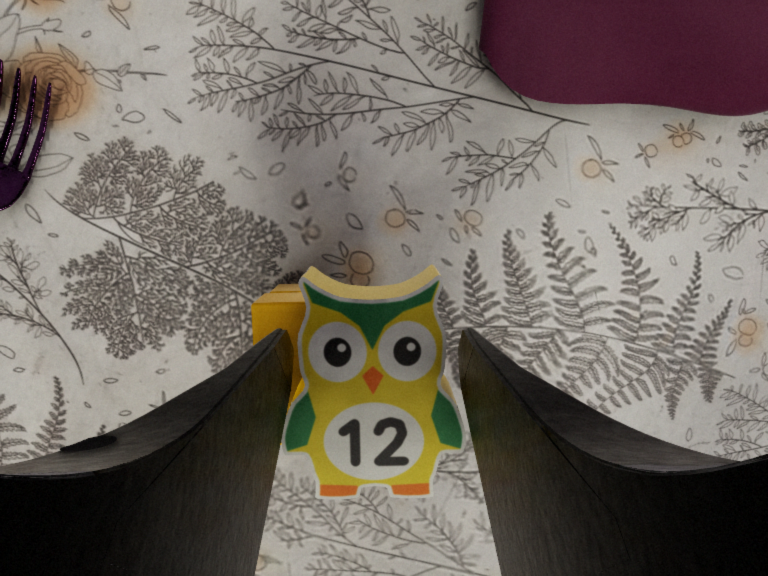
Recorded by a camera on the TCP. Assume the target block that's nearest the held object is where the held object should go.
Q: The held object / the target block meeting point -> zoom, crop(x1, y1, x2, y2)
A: crop(170, 190, 540, 560)
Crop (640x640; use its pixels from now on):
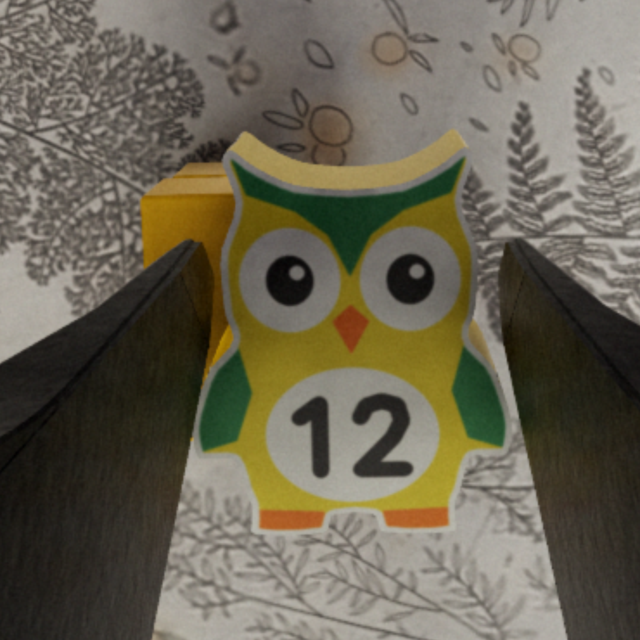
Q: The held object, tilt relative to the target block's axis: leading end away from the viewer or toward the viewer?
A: Toward
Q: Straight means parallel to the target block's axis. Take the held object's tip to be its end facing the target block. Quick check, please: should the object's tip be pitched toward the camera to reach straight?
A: No
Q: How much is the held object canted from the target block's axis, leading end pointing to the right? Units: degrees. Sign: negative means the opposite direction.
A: 3
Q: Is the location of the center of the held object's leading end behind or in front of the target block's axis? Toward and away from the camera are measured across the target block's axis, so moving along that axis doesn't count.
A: In front
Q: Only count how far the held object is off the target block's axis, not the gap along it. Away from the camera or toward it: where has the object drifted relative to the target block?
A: Toward it
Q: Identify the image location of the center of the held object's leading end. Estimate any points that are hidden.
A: [352, 310]
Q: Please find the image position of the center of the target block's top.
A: [214, 319]
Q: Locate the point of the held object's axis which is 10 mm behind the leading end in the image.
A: [351, 331]
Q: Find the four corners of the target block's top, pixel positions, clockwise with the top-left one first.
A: [137, 194], [279, 190], [286, 438], [150, 445]
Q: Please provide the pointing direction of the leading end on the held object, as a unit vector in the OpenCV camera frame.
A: [-0.01, -0.21, 0.98]
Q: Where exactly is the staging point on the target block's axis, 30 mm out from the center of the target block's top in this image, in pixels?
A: [194, 375]
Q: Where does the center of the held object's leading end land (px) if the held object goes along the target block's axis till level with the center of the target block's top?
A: [350, 300]
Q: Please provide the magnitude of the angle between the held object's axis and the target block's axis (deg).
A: 6
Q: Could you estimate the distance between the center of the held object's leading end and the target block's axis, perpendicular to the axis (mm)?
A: 27.1
